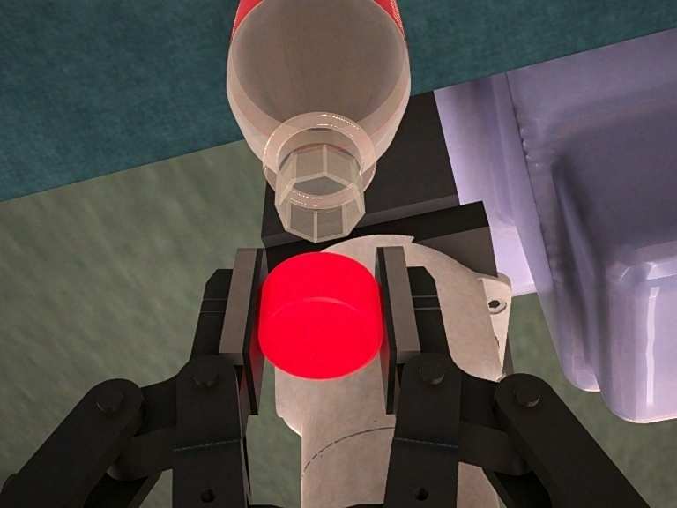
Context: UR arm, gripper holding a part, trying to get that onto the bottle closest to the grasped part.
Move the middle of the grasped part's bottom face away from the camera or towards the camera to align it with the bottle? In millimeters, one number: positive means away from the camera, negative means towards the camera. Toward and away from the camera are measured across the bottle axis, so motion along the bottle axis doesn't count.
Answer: -9.3

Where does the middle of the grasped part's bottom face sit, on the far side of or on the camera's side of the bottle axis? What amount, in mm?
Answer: far side, 9.3 mm
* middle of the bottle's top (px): [320, 208]
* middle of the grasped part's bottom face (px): [320, 293]
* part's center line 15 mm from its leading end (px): [320, 337]
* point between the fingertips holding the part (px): [321, 289]
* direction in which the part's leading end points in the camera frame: [-0.02, -0.66, 0.75]
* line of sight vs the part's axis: 44°
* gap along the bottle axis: 22.4 mm
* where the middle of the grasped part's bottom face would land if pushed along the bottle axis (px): [320, 235]
